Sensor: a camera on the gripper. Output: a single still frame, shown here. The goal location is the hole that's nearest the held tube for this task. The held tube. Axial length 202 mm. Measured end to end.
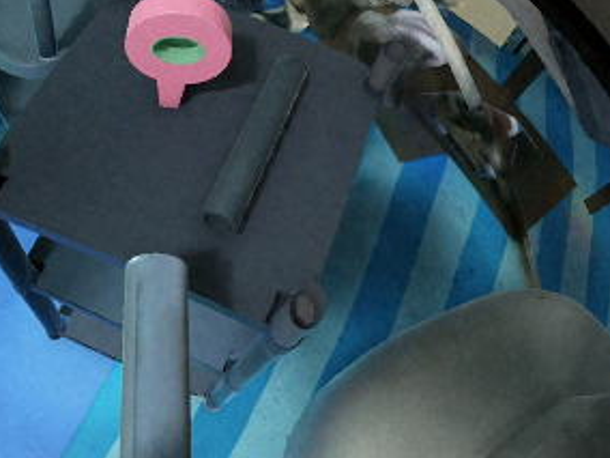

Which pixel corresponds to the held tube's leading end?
(156,266)
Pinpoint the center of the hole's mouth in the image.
(178,50)
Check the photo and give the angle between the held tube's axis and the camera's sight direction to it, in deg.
52°
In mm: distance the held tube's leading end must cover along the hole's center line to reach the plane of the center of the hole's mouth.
169 mm
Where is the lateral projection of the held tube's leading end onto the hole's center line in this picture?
(156,269)
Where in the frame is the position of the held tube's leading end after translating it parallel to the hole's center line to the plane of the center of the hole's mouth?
(178,47)
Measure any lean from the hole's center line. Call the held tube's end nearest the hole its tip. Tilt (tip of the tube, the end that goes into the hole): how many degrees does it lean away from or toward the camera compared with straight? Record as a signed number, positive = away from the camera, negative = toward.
16°
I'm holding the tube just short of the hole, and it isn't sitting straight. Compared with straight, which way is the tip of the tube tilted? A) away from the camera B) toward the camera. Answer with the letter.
A
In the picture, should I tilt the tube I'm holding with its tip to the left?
No
